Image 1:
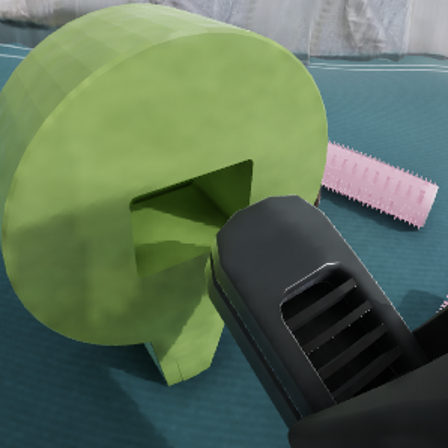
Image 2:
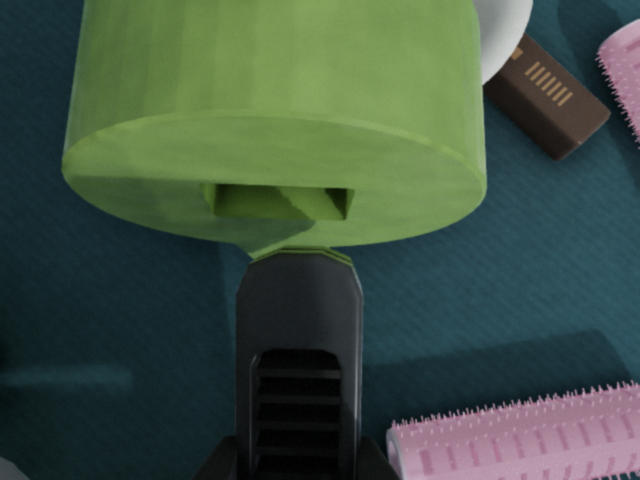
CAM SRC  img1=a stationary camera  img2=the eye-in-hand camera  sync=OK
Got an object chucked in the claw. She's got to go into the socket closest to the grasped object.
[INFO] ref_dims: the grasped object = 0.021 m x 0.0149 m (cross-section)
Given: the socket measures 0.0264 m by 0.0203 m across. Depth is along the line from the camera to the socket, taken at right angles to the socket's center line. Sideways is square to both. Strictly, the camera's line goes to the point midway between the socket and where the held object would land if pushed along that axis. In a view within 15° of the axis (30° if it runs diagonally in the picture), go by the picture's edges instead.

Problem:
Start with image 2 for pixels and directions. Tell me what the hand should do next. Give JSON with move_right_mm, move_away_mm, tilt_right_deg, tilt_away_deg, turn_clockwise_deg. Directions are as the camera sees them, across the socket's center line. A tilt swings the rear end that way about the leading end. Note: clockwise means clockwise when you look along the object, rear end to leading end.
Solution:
{"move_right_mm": -4.5, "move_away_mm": 3.5, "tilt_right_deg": -2, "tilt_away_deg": -18, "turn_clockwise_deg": 4}
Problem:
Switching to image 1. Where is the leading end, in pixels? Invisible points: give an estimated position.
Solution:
[243, 225]
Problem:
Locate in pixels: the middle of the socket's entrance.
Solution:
[195, 220]
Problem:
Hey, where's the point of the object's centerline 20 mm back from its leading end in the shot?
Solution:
[307, 317]
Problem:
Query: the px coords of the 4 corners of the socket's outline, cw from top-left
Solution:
[128, 199], [254, 157], [245, 235], [137, 279]
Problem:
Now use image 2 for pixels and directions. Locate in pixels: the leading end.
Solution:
[302, 248]
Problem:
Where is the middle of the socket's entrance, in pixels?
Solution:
[278, 203]
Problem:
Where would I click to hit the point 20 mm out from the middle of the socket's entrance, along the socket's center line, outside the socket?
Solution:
[273, 312]
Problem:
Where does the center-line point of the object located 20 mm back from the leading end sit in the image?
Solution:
[301, 361]
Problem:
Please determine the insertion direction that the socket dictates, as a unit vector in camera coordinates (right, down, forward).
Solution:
[0.03, -0.97, 0.23]
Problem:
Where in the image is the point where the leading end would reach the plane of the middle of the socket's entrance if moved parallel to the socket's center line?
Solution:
[304, 199]
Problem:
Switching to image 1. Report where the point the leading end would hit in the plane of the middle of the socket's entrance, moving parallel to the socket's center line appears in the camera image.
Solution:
[216, 199]
